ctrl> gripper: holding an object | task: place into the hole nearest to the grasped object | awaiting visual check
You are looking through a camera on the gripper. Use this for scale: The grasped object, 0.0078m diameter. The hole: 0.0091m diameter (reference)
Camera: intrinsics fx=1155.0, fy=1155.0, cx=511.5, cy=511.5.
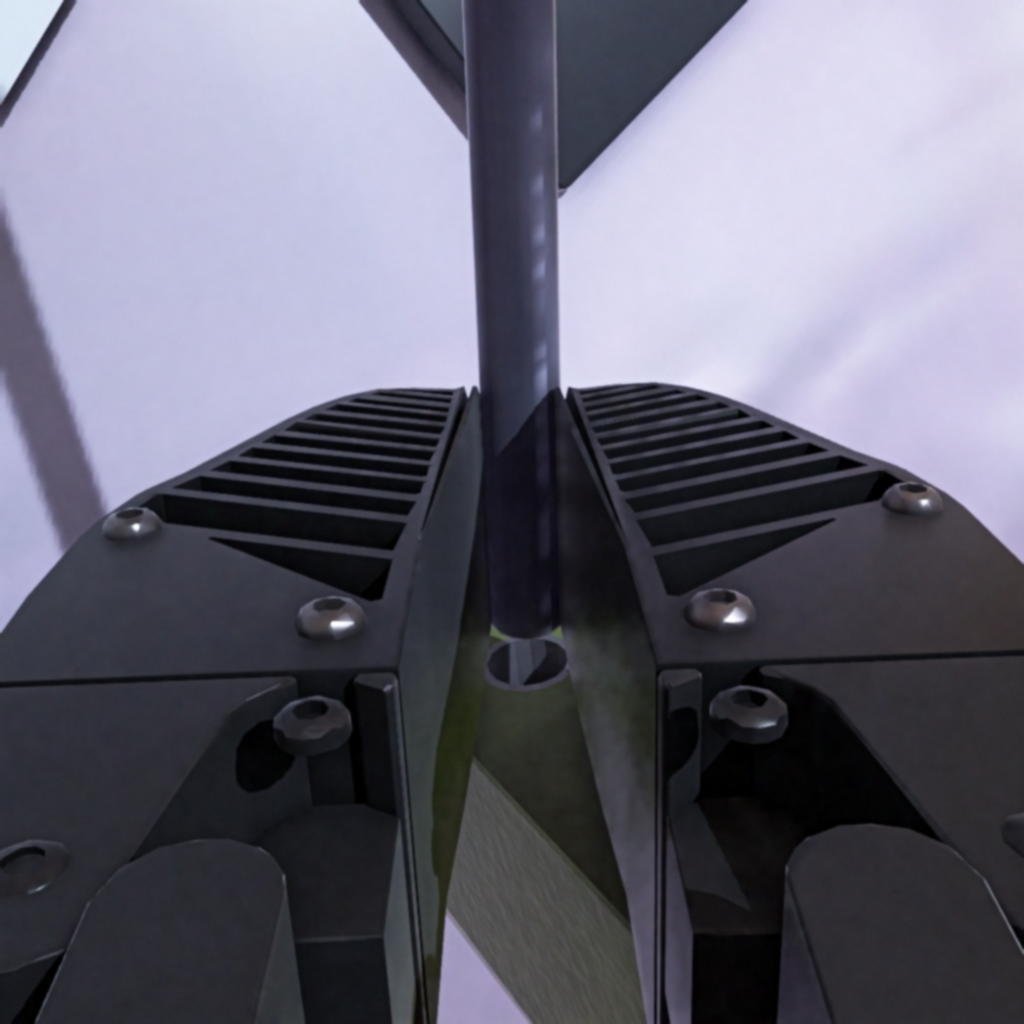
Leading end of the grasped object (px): [526, 624]
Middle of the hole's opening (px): [527, 661]
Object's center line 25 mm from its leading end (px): [520, 404]
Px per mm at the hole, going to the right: 8.8
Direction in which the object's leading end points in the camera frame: [0.03, 0.91, 0.41]
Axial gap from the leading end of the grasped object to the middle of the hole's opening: 7.8 mm
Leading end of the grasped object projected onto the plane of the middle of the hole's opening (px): [534, 683]
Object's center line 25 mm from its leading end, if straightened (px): [500, 410]

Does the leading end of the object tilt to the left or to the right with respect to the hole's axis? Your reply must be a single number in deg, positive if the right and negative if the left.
-5

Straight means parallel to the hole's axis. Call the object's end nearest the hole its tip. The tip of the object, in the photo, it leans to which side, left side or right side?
left

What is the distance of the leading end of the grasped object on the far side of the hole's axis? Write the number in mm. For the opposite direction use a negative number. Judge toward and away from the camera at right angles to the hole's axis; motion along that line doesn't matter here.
-4.5

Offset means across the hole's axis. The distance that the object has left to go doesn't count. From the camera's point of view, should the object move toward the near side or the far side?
Toward the far side.

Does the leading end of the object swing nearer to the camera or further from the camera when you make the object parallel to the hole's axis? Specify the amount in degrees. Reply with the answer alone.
3° further

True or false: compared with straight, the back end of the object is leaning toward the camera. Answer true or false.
false
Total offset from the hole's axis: 4.5 mm
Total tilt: 5°
